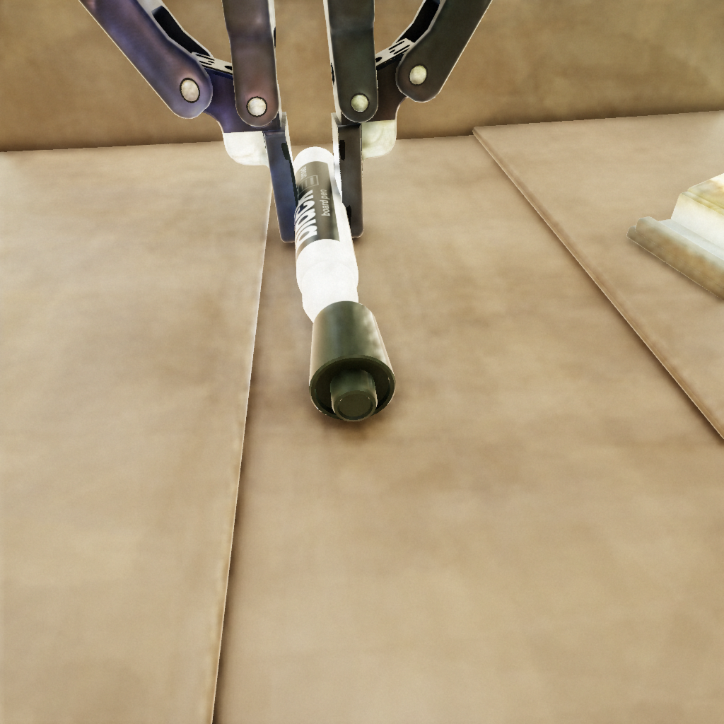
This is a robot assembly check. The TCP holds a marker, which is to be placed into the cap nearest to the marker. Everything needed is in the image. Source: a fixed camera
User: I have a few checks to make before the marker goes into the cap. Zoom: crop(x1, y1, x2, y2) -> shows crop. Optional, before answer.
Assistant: crop(240, 230, 420, 410)
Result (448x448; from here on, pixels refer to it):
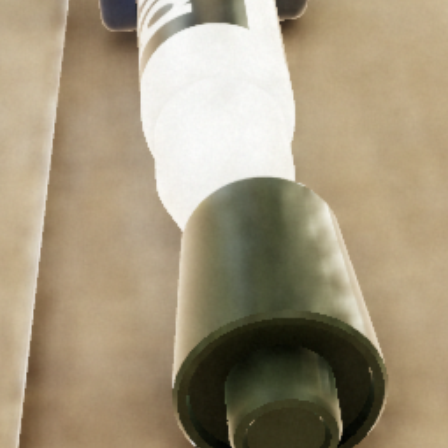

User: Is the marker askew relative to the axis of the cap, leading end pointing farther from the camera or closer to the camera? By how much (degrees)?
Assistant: 0 degrees

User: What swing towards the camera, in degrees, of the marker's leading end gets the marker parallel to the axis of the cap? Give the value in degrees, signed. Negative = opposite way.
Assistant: 0

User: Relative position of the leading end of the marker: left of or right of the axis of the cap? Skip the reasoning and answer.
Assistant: Left

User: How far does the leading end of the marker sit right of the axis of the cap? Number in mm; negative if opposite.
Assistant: -2.7

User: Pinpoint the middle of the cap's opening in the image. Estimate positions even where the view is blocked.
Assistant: [260, 242]

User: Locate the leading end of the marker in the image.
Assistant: [232, 232]

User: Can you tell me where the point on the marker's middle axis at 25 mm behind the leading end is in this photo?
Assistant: [217, 107]

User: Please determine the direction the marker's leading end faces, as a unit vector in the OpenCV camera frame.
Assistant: [0.11, 0.62, -0.78]

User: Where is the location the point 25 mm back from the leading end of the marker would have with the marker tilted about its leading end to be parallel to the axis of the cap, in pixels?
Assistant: [218, 106]

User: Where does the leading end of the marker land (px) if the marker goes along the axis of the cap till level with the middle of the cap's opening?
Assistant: [233, 246]
